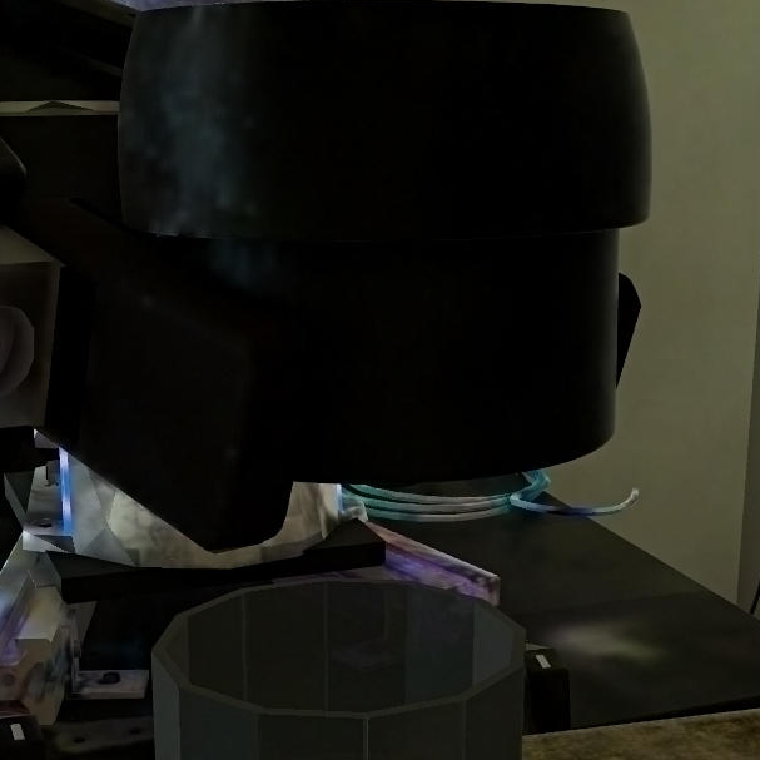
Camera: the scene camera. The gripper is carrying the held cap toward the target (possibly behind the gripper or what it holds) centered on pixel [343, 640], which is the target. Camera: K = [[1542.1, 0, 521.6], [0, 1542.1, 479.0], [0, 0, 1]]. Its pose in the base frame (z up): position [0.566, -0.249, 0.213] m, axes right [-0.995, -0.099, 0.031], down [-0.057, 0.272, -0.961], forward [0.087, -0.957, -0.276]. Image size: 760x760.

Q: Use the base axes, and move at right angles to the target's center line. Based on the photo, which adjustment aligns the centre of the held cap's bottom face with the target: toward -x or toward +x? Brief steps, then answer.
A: Move to the right ≈ -5.3 mm, along [-0.98, -0.19, 0.00]
Move away from the viewer ≈ 1.2 mm, along [0.19, -0.98, 0.00]
x: -5.3 × -0.98 + 1.2 × 0.19 = 5.4 mm
=> +x

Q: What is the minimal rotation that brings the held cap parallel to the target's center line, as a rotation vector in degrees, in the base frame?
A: [-2, -2, 0]

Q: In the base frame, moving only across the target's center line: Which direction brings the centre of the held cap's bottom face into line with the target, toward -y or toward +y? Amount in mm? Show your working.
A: Move to the right ≈ -5.3 mm, along [-0.98, -0.19, 0.00]
Move away from the viewer ≈ 1.2 mm, along [0.19, -0.98, 0.00]
y: -5.3 × -0.19 + 1.2 × -0.98 = -0.2 mm
=> -y, 0.2 mm

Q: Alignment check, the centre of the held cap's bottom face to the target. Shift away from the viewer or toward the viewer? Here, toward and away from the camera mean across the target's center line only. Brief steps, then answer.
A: Lower end at (393, 434), target at (343, 640)
Gap along the axis ≈ 23.7 mm
Pushed straight on, it lands at (392, 643)
Its miss has a component of 4.0 px toward the viewer
Scale that way ≈ 3.44 px/mm
Offset = 4.0 / 3.44 = 1.2 mm
=> away

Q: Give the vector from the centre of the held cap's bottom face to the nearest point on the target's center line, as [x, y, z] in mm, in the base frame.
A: [5.5, -0.1, 0.0]

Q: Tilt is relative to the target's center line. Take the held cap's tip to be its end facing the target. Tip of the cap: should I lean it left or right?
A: Left.

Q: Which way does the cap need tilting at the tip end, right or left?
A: Left

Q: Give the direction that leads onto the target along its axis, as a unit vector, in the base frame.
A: [0.00, 0.00, -1.00]

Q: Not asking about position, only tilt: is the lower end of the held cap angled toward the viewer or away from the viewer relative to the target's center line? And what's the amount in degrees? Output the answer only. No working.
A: toward, 3 deg
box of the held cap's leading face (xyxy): [168, 394, 614, 486]
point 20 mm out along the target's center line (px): (343, 465)
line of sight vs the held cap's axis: 78 deg
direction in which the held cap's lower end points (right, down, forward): [0.00, 0.97, 0.23]
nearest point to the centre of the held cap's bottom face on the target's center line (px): (343, 430)
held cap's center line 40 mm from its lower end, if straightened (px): (397, 39)
